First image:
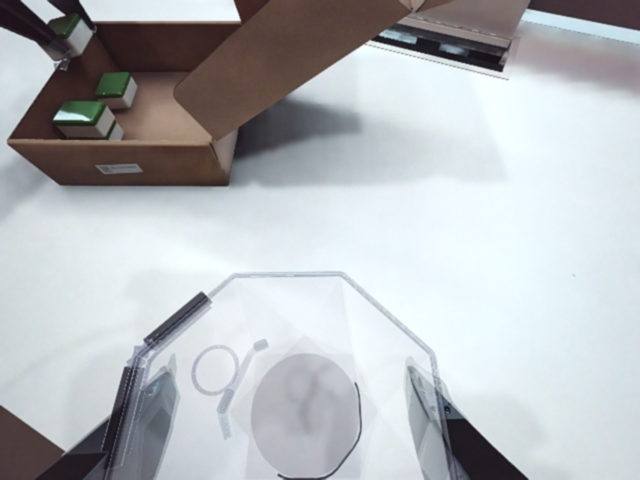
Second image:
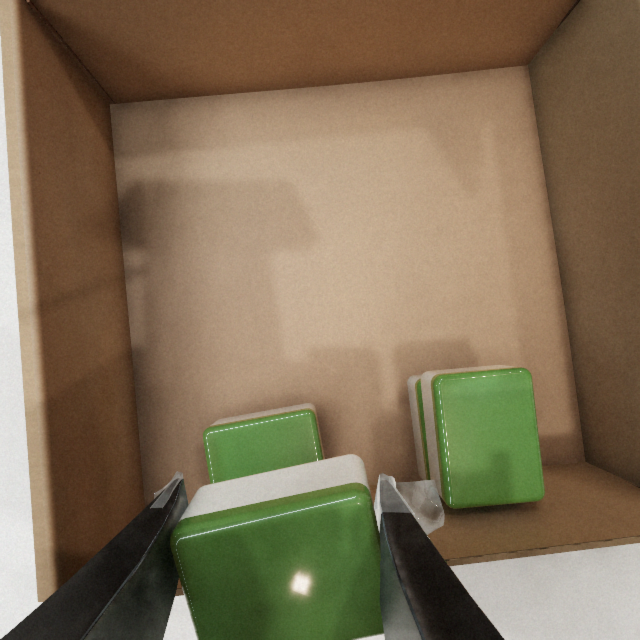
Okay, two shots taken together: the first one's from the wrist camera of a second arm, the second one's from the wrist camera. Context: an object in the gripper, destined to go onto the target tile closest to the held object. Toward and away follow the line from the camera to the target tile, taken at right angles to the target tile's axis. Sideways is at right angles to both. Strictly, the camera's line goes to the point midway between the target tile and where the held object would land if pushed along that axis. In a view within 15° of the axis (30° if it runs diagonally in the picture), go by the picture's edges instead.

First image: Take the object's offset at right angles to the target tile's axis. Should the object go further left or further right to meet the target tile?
right

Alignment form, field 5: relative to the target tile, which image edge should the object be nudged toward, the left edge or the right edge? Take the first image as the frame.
Right edge

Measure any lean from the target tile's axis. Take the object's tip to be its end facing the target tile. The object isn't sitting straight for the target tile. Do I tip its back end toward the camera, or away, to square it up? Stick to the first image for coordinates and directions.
Toward

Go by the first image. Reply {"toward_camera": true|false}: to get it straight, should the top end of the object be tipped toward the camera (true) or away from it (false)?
{"toward_camera": true}

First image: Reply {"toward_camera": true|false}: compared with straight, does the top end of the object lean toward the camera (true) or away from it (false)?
{"toward_camera": false}

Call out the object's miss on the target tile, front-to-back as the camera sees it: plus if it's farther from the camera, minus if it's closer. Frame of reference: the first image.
-8 mm

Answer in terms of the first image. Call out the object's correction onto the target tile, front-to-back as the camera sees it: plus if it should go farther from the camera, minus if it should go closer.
+8 mm

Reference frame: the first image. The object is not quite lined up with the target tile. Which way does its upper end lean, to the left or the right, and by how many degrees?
To the left, 6°
